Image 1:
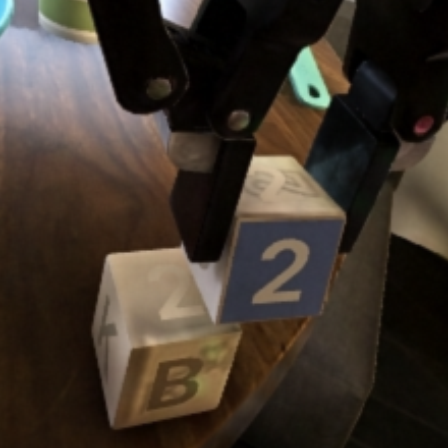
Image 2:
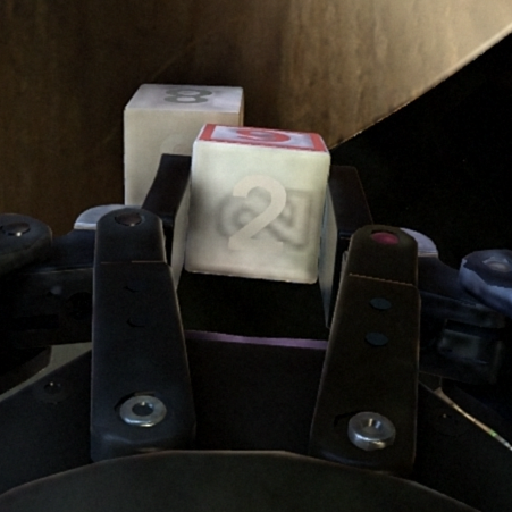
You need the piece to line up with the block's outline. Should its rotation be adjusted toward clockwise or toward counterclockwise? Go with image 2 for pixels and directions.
It should be adjusted toward counterclockwise.
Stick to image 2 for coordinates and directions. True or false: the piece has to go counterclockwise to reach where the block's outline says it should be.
True.
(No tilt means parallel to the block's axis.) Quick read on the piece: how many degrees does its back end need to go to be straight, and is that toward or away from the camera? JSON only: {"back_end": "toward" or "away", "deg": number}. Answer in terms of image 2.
{"back_end": "away", "deg": 8}
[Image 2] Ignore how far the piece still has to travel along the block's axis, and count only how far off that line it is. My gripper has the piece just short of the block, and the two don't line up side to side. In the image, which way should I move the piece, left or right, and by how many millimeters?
Left, 19.8 mm
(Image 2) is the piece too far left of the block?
no
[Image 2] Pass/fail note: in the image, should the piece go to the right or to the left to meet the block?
To the left
